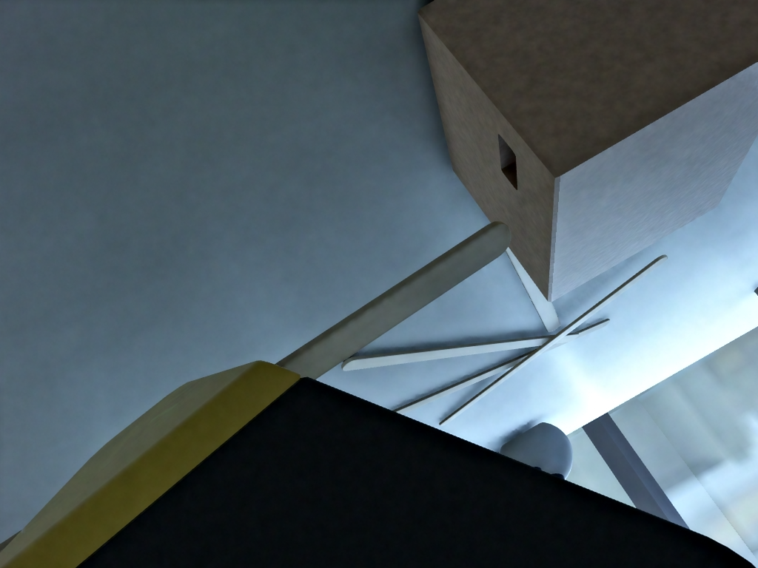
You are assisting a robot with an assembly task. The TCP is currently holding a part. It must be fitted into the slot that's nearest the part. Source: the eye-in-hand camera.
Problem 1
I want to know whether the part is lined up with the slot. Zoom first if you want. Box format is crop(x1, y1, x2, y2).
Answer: crop(300, 80, 590, 370)
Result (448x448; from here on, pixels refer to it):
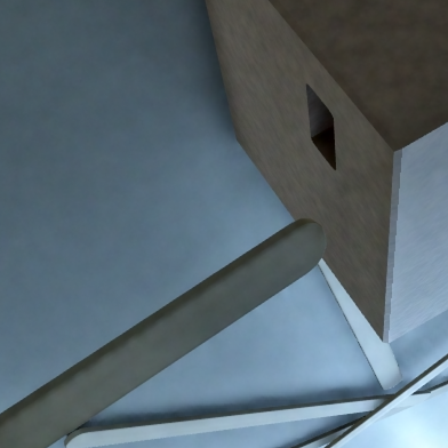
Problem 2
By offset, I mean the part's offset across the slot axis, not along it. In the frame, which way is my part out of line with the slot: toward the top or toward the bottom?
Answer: bottom
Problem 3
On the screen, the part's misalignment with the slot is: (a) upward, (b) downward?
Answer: (b) downward
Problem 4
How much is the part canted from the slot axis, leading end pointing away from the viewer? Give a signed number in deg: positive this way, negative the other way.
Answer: +11
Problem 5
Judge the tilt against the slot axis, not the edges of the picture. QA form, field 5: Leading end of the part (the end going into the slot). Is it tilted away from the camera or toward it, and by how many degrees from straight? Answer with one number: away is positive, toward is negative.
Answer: 11°
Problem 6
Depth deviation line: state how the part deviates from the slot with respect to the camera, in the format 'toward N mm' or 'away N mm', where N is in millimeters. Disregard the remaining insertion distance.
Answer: away 7.3 mm
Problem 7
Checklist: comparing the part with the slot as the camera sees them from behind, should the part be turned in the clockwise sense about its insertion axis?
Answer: Yes
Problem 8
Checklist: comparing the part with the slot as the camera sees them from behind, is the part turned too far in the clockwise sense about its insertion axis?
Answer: No
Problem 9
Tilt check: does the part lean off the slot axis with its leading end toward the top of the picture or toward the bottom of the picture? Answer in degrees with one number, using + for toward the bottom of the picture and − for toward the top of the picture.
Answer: -3
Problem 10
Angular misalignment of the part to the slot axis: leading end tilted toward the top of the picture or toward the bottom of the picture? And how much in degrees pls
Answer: 3° up
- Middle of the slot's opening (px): (321, 128)
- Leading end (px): (323, 232)
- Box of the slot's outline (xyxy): [305, 80, 336, 173]
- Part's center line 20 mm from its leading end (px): (165, 337)
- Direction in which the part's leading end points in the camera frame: [0.82, -0.54, 0.18]
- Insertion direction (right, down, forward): [0.87, -0.50, -0.02]
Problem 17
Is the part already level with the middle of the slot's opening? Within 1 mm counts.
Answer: No
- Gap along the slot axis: 0.32 cm
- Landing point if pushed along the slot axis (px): (349, 217)
